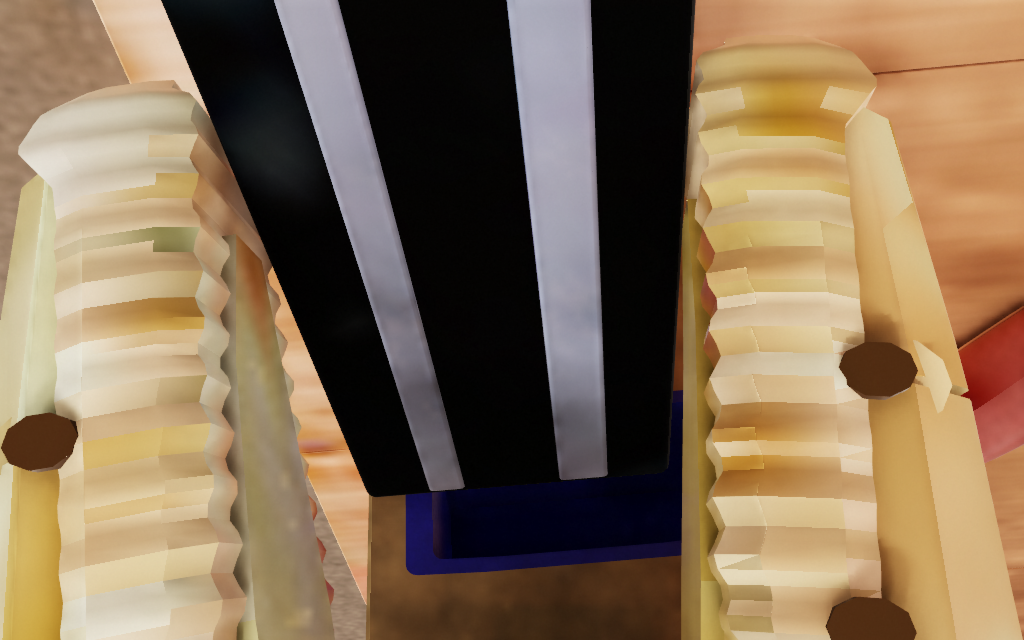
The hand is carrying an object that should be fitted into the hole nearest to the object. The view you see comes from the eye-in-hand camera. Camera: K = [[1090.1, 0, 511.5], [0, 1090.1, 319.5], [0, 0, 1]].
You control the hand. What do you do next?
Shift the object 10.4 mm right and 4.7 mm toward the camera. Then guide it straight in.
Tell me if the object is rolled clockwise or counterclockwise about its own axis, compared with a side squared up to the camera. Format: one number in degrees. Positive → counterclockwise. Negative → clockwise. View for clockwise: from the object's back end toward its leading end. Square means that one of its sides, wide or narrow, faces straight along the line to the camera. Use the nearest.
-5.3
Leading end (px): (513, 418)
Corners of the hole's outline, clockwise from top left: (430, 423), (700, 400), (727, 537), (433, 562)
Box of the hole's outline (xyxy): [430, 400, 727, 562]
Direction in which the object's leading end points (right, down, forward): [0.09, 0.59, 0.80]
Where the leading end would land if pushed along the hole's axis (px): (518, 460)
